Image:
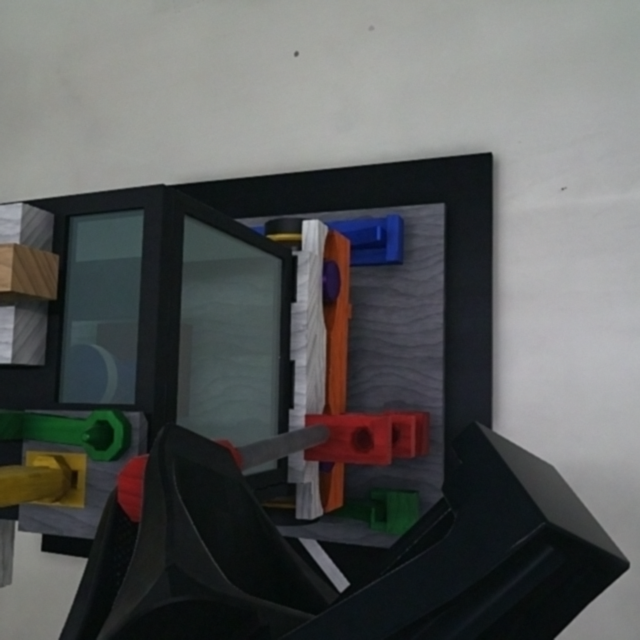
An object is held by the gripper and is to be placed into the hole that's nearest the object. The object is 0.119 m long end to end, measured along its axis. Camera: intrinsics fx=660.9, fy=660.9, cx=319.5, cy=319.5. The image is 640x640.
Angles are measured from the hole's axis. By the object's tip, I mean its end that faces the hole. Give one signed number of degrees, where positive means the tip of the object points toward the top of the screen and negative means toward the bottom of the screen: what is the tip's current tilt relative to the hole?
4
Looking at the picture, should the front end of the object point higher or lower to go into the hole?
lower
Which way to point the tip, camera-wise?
Away from the camera.
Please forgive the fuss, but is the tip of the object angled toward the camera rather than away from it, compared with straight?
Yes
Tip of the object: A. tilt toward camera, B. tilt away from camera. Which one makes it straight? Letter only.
B
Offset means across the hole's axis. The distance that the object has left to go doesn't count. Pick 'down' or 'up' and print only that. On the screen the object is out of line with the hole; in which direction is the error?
up
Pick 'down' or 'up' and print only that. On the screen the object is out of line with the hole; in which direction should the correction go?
down
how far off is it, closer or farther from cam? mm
farther, 10.6 mm
